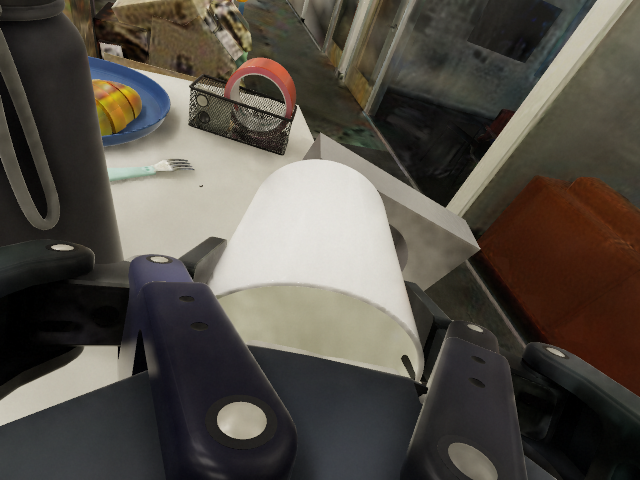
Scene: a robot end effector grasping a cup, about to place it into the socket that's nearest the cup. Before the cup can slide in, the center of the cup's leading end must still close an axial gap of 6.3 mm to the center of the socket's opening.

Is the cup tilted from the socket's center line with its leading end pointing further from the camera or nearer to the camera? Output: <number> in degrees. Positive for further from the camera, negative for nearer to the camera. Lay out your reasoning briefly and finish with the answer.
Leading end at (318, 220)
50 mm back along its center line: (308, 295)
If it were straight, that would be at (318, 304)
The difference has a component of 8.6 px nearer to the camera
At about 1.61 px/mm, that's 8.6 / 1.61 = 5.3 mm
Its back end leans asin(5.3 / 50) = 6° that way, so its leading end points further from the camera
Final answer: 6
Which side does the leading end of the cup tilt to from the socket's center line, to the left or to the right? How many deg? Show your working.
Leading end at (318, 220)
50 mm back along its center line: (308, 295)
If it were straight, that would be at (318, 304)
The difference has a component of 8.6 px to the left
At about 2.64 px/mm, that's 8.6 / 2.64 = 3.3 mm
Its back end leans asin(3.3 / 50) = 4° that way, so its leading end points to the right
Final answer: right, 4 deg
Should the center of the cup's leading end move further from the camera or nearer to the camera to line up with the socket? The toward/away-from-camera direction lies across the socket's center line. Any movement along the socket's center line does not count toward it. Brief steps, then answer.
Leading end at (318, 220), socket at (347, 261)
Gap along the axis ≈ 6.3 mm
Pushed straight in, it lands at (318, 213)
Its miss has a component of 49.4 px nearer to the camera
Scale that way ≈ 1.34 px/mm
Offset = 49.4 / 1.34 = 36.9 mm
Final answer: further
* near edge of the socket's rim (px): (346, 213)
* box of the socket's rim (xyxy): [286, 214, 408, 297]
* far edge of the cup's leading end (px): (322, 270)
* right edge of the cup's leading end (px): (385, 219)
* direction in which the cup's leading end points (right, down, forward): [0.07, -0.60, 0.79]
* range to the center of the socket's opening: 19.1 cm
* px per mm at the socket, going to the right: 1.7
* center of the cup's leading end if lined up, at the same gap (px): (347, 269)
